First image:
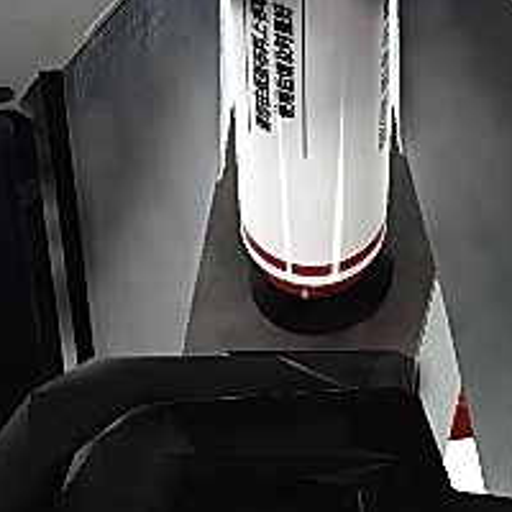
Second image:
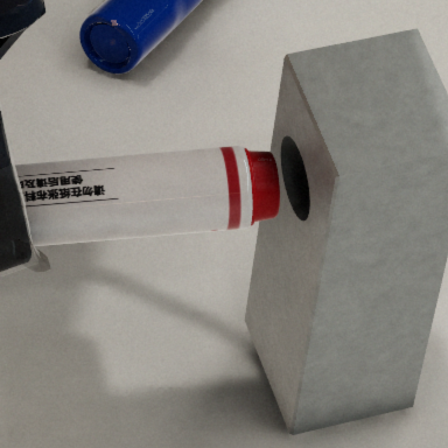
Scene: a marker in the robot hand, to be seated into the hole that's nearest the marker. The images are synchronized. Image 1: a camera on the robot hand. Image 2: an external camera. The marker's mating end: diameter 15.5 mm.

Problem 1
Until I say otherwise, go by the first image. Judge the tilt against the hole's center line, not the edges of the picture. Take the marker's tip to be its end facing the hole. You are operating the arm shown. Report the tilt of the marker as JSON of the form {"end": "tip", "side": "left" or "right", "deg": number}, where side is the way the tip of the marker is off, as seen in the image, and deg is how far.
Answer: {"end": "tip", "side": "left", "deg": 8}

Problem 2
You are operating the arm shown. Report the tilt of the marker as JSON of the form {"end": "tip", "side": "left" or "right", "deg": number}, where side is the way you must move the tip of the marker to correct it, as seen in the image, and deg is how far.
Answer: {"end": "tip", "side": "right", "deg": 8}

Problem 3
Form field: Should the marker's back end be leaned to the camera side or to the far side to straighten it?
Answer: The back end should be leaned 4° to the far side.

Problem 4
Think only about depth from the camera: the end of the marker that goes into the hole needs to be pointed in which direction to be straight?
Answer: Toward the camera
